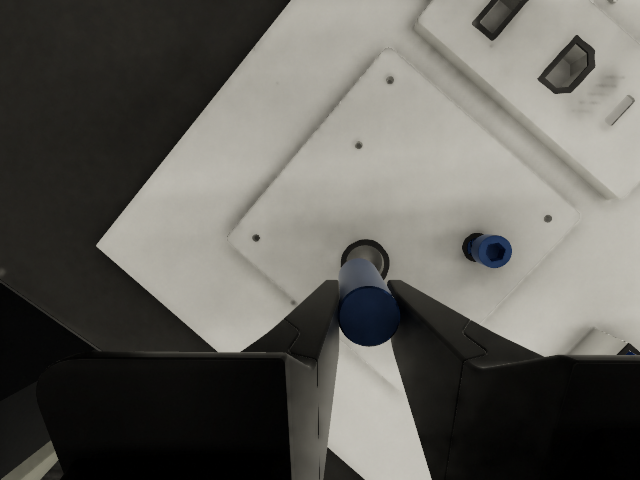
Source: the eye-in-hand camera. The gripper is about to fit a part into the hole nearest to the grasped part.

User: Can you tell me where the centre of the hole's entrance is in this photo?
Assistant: [364, 264]
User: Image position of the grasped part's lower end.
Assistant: [358, 277]
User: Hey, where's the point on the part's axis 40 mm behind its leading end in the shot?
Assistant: [365, 305]
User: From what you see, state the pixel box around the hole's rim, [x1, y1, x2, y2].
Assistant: [345, 245, 384, 283]
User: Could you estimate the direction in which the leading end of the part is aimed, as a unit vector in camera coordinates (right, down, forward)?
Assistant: [0.06, -0.09, 0.99]
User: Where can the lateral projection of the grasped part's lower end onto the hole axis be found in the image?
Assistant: [368, 270]
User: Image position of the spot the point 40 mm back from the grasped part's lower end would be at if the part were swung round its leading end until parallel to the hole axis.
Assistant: [366, 303]
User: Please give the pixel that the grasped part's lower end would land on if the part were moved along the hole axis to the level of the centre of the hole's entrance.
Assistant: [356, 270]
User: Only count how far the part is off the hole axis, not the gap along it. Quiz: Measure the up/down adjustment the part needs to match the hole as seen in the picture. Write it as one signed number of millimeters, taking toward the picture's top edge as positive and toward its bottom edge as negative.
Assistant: +2.9 mm
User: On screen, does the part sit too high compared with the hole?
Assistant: No
